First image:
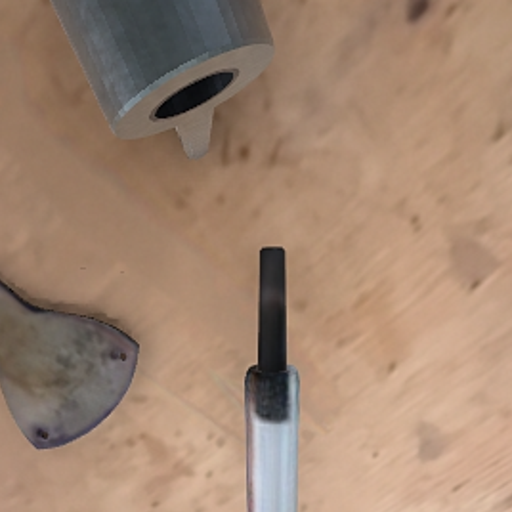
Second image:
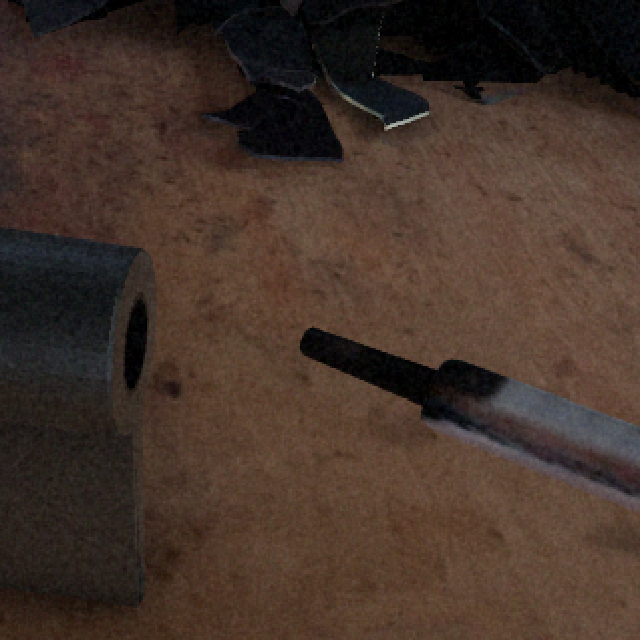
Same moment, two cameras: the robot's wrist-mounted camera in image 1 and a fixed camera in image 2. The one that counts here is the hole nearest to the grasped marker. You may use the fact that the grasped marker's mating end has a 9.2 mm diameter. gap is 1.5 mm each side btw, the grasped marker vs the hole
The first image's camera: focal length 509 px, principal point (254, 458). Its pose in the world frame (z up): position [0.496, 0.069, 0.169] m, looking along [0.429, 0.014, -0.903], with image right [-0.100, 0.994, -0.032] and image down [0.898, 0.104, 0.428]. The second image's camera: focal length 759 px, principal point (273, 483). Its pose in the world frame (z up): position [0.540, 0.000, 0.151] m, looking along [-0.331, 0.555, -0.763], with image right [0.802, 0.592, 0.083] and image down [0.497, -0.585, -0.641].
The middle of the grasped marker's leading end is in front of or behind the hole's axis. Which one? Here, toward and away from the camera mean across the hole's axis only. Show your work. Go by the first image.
The first image: leading end at (272, 246), hole at (194, 96)
The second image: leading end at (304, 339), hole at (136, 344)
Let g be the gap along the axis, d the offset away from the first image's camera, and s the offset to the right in the first image
s ≈ 2.5 mm
In the first image it looks 21.2 mm out along the axis: 0.98 g + 0.21 d = 21.2
In the second image it looks -3.9 mm across the axis (down is positive): 0.78 d - 0.63 s = -3.9
Solving: g = 22.3 mm, d = -3.0 mm
Final answer: in front
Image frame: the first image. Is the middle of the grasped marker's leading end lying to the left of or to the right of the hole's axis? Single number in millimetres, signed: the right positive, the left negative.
2.5
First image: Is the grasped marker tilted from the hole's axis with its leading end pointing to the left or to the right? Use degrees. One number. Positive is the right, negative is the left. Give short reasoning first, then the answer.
Leading end at (272, 246)
30 mm back along its center line: (272, 433)
If it were straight, that would be at (339, 418)
The difference has a component of 67.6 px to the left
At about 5.79 px/mm, that's 67.6 / 5.79 = 11.7 mm
Its tail end leans asin(11.7 / 30) = 23° that way, so its leading end points to the right
Final answer: 23
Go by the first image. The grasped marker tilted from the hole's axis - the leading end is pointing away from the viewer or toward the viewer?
away
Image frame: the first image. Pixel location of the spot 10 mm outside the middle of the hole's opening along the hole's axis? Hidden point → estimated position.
(224, 170)
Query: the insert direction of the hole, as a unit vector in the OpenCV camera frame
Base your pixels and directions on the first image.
[-0.40, -0.83, -0.38]
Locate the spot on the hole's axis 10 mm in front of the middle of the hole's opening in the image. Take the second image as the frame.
(209, 355)
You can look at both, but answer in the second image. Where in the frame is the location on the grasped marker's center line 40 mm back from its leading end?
(603, 455)
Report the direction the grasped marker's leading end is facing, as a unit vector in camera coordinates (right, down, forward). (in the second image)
[-0.87, -0.40, 0.30]
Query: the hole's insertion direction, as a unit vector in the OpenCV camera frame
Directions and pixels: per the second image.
[-0.99, -0.15, 0.02]
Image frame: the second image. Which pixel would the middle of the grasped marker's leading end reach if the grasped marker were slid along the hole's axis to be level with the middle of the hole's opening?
(139, 315)
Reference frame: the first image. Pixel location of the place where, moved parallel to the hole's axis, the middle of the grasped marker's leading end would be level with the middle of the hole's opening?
(208, 82)
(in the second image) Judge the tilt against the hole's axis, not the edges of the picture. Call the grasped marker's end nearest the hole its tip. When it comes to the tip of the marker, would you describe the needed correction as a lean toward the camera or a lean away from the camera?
Toward
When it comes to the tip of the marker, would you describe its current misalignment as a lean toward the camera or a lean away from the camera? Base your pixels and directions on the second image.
Away
